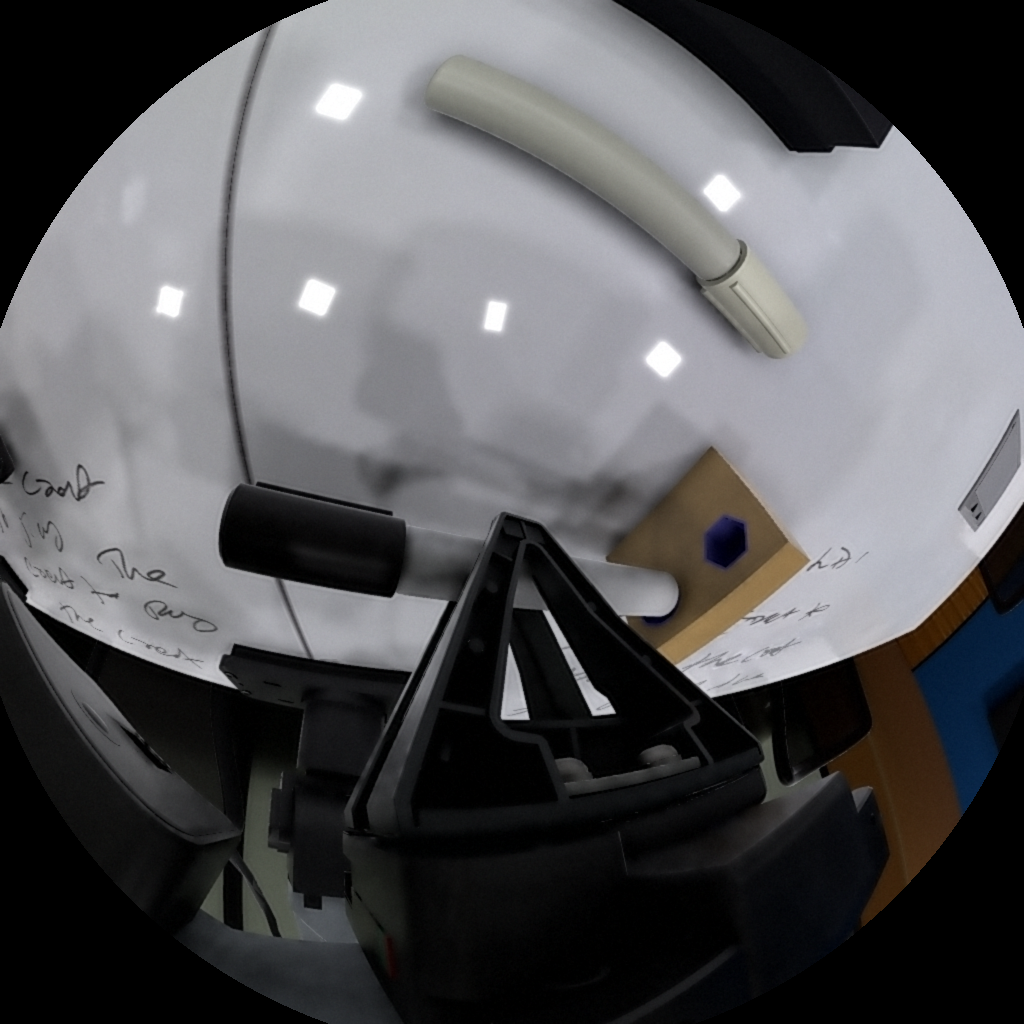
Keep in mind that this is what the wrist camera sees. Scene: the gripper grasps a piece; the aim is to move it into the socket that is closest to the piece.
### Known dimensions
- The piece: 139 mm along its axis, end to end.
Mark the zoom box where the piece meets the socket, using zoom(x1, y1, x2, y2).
zoom(580, 500, 750, 670)
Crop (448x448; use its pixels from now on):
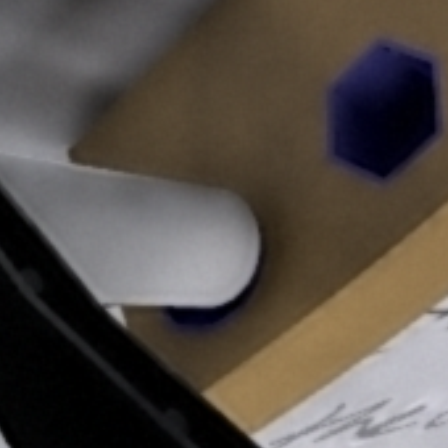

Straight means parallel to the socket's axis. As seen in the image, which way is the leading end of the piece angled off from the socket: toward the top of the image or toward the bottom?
top

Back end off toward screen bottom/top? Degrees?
Toward screen bottom, 7°

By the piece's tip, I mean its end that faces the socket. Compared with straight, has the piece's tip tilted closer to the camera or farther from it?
Farther from the camera.

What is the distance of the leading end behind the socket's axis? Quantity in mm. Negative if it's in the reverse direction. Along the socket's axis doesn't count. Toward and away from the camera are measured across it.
-3.5

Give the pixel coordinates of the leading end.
(218, 248)

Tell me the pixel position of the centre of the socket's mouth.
(205, 265)

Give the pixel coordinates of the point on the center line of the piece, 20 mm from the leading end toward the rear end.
(124, 238)

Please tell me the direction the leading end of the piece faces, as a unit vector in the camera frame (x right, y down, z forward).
[0.87, 0.20, 0.45]

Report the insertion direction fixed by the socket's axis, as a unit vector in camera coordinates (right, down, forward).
[0.86, 0.32, 0.40]

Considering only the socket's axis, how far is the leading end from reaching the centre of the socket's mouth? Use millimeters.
2.5 mm

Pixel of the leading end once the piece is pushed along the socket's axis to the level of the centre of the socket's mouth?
(228, 251)

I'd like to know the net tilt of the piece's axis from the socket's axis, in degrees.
7
